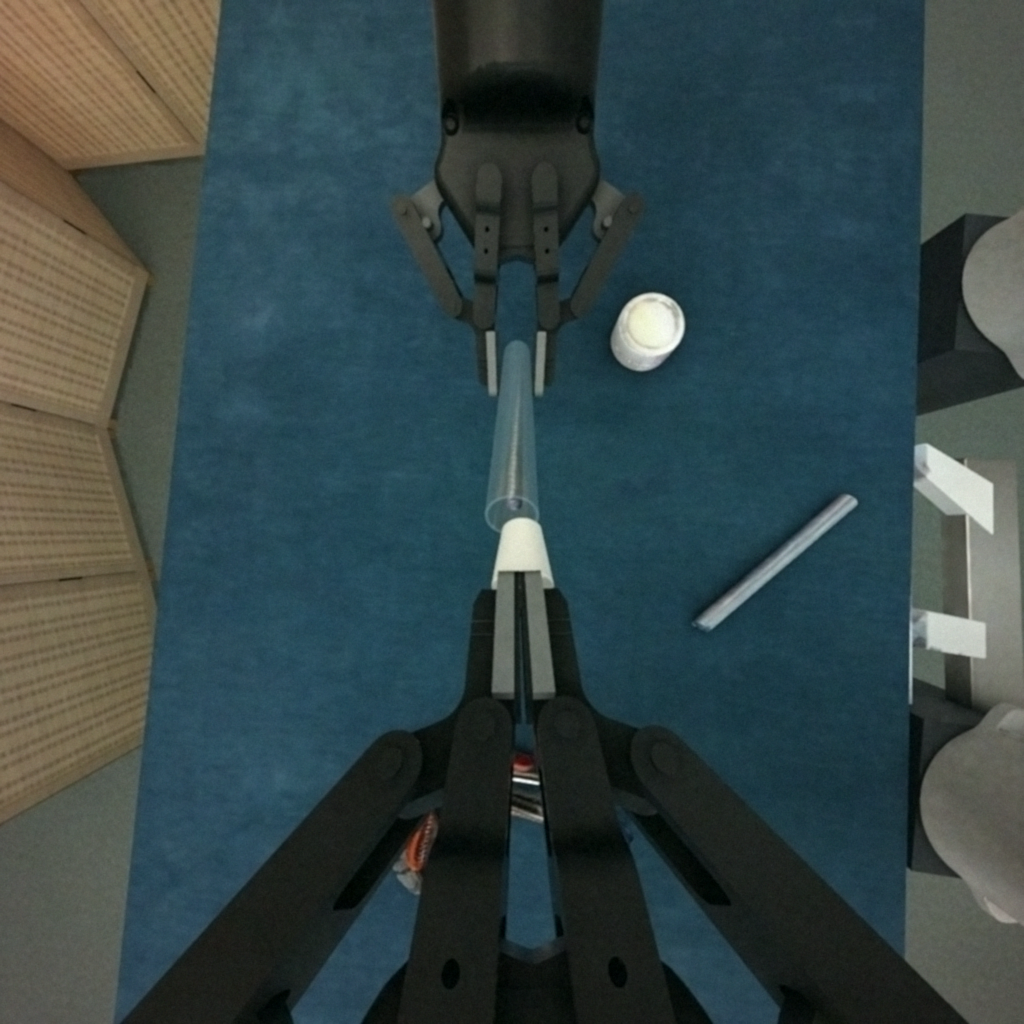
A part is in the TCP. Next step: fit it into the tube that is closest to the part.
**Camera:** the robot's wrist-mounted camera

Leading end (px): [521, 530]
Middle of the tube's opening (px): [511, 516]
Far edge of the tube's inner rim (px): [512, 533]
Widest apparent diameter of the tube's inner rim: 47 px
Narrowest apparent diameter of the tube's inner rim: 35 px
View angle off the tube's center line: 43°
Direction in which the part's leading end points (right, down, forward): [0.01, -0.72, 0.69]
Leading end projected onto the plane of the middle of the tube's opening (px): [521, 524]
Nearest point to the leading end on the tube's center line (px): [511, 522]
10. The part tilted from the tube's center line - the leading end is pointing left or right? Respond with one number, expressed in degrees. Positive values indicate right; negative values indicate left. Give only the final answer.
0
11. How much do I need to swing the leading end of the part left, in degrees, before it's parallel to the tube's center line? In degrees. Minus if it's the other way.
0
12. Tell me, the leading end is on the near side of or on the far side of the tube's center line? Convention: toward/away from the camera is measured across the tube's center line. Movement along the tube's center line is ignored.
Far side
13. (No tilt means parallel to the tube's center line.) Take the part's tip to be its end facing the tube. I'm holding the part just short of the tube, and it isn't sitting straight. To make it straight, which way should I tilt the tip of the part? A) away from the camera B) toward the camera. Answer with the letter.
A
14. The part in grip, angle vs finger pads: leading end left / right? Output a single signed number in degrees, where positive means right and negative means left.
1
